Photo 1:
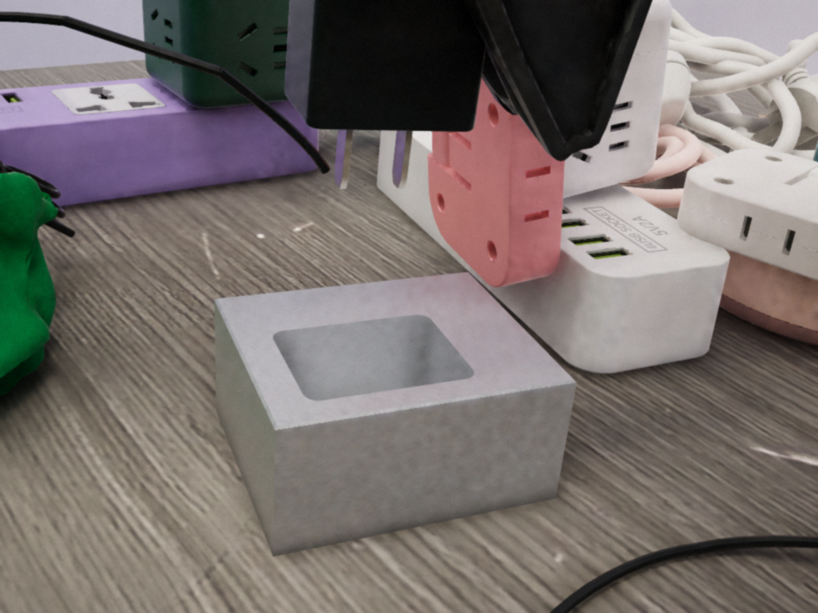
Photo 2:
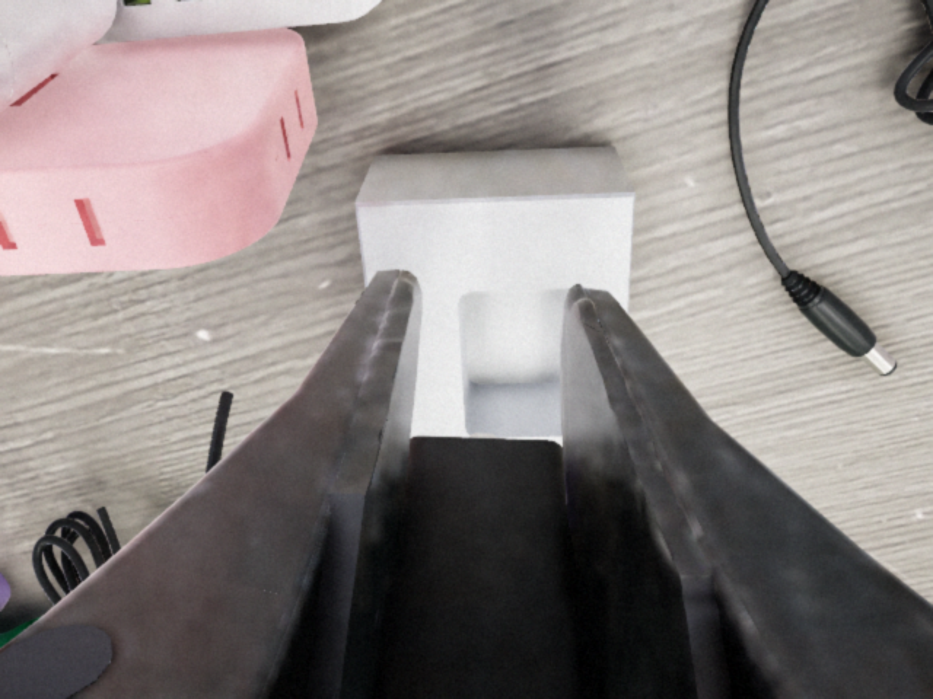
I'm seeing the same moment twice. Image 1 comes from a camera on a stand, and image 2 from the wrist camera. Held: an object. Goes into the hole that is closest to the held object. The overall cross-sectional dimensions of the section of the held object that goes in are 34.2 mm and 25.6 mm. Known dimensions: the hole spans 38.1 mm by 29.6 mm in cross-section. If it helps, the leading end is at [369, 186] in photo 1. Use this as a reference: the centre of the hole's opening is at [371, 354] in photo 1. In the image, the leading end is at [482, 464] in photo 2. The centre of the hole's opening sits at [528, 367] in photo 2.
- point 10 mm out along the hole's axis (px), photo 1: [374, 313]
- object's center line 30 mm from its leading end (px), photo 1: [384, 43]
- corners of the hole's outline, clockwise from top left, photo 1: [269, 332], [426, 313], [479, 376], [307, 402]
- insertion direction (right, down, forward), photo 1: [-0.08, 0.88, 0.46]
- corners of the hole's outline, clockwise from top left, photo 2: [456, 291], [598, 287], [592, 435], [465, 438]
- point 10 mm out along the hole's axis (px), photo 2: [530, 391]
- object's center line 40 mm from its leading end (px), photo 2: [478, 632]
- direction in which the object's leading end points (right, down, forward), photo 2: [0.03, -0.46, 0.89]
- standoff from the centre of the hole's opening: 3.53 cm
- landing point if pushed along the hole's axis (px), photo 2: [484, 365]
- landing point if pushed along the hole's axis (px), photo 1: [360, 332]

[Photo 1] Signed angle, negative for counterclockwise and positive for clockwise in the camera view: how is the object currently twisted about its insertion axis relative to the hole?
3.8°

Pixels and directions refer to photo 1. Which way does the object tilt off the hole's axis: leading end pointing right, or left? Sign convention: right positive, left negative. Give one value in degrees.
-2.3

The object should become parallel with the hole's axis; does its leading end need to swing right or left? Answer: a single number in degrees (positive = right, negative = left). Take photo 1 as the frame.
2.3

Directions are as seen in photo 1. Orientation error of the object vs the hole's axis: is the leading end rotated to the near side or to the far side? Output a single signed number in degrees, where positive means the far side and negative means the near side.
-0.9

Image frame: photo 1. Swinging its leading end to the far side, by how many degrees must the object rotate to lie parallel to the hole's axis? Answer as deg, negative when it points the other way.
0.9

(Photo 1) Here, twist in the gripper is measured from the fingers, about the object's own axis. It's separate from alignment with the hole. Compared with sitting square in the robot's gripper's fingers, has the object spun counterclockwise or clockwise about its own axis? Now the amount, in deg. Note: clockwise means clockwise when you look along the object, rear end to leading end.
counterclockwise, 1.0°

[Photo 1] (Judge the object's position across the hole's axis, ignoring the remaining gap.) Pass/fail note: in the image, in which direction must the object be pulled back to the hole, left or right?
Right

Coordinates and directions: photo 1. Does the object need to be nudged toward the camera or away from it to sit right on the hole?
Toward it

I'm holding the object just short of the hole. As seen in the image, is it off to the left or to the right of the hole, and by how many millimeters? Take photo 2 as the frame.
To the left, 9.7 mm

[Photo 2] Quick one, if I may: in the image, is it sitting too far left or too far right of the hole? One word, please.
left
